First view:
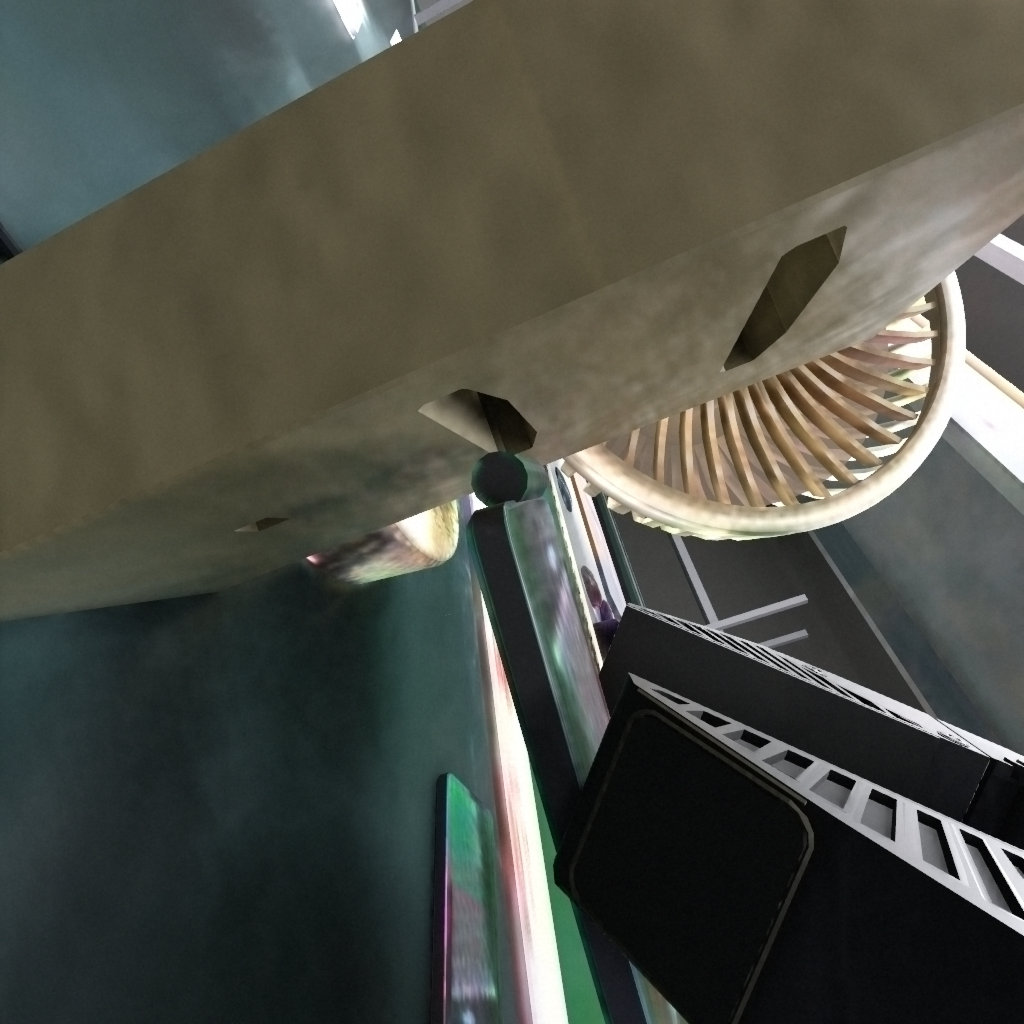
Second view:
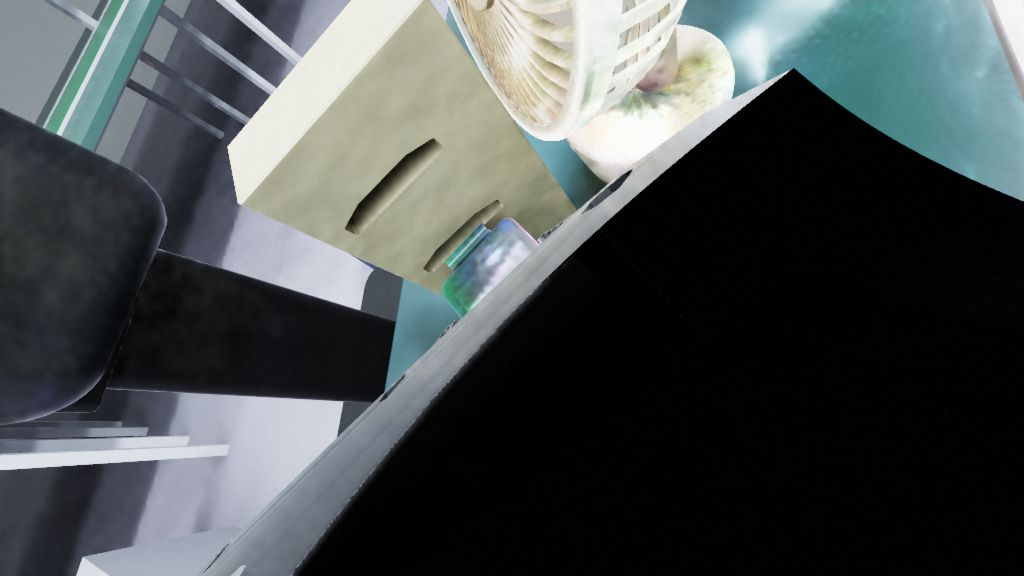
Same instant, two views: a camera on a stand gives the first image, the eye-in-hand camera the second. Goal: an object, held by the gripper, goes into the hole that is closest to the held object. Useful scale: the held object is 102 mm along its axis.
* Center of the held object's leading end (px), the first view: [507, 455]
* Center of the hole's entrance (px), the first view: [496, 429]
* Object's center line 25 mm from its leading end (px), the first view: [547, 595]
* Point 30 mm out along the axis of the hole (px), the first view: [555, 594]
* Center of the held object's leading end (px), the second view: [465, 242]
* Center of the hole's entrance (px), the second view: [461, 236]
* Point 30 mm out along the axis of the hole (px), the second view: [488, 277]
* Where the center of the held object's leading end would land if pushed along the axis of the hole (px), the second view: [461, 236]
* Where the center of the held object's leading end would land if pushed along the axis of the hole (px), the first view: [497, 429]
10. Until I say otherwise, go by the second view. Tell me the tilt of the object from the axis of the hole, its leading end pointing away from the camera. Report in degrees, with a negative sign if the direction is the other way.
-3
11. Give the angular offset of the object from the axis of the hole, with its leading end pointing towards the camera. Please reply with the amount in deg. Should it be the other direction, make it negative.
+3
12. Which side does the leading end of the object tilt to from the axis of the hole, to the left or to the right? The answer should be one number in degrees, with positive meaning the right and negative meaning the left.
-6
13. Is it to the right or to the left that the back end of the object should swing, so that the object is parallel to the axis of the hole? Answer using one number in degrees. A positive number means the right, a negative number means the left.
-6
